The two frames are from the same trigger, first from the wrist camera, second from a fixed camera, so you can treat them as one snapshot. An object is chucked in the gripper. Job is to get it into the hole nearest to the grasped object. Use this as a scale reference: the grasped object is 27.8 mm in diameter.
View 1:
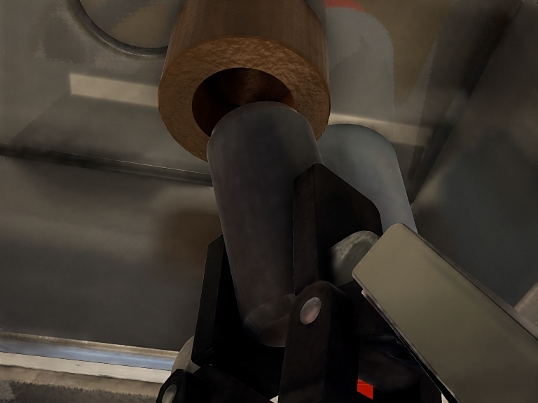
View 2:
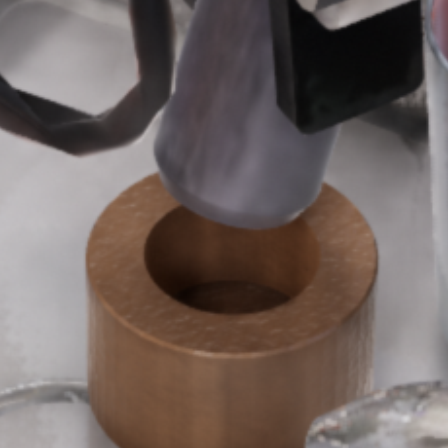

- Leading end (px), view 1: [256, 131]
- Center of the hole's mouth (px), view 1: [243, 110]
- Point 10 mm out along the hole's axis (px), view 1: [241, 135]
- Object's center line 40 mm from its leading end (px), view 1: [292, 268]
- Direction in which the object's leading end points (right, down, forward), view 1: [-0.21, -0.83, 0.51]
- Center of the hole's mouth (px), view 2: [232, 253]
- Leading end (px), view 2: [230, 186]
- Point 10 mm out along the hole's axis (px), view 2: [232, 208]
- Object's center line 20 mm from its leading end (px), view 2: [262, 83]
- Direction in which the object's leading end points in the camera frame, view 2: [-0.25, 0.83, 0.50]
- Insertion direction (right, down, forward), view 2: [0.00, 0.75, 0.66]
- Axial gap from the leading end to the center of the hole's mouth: 11 mm
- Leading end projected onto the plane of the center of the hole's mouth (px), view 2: [229, 235]
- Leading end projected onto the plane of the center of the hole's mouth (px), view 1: [258, 105]
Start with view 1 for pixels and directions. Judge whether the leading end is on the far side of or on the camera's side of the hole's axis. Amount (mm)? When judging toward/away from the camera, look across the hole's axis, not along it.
Camera's side, 2 mm
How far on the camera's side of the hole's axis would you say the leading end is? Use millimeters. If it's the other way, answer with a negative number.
+2
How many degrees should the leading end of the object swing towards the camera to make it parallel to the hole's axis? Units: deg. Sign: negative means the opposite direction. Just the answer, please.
-9
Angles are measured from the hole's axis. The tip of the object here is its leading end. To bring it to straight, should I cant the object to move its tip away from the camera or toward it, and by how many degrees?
Tip away from the camera, 9°
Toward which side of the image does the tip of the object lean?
Left
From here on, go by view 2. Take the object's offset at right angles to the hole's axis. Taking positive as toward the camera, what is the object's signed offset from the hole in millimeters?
-4 mm
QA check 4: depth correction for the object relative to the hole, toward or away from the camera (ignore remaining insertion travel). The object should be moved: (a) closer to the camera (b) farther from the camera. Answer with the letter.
a
